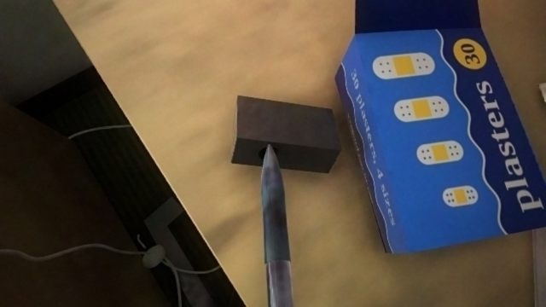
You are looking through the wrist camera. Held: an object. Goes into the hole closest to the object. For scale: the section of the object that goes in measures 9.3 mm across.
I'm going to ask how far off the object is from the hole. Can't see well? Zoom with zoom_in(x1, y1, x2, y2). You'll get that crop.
zoom_in(220, 120, 320, 220)
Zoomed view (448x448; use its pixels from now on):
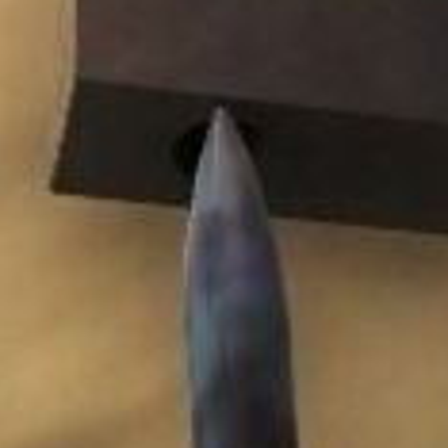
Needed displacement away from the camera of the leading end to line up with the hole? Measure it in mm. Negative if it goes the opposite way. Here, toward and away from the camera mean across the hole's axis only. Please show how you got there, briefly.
Leading end at (221, 111), hole at (221, 152)
Gap along the axis ≈ 0.8 mm
Pushed straight in, it lands at (221, 105)
Its miss has a component of 47.2 px nearer to the camera
Scale that way ≈ 6.71 px/mm
Offset = 47.2 / 6.71 = 7.0 mm
Final answer: +7.0
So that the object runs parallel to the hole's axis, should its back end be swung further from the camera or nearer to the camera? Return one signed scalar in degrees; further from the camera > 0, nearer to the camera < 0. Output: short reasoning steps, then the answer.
If it were straight, the object would be seen about 47° from end-on
It's seen about 61° from end-on
Its back end leans 61 - 47 = 14° further from the camera, so its leading end points nearer to the camera
Final answer: -14
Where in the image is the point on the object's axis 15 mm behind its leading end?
(231, 250)
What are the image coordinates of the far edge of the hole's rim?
(223, 184)
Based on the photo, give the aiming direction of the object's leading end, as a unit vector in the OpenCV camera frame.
[-0.07, -0.89, 0.46]
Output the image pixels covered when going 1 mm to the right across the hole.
9.8
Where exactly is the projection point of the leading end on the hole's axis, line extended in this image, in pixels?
(221, 158)
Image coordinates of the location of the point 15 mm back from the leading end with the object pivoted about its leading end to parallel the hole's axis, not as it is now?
(228, 230)
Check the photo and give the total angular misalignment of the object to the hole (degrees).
14
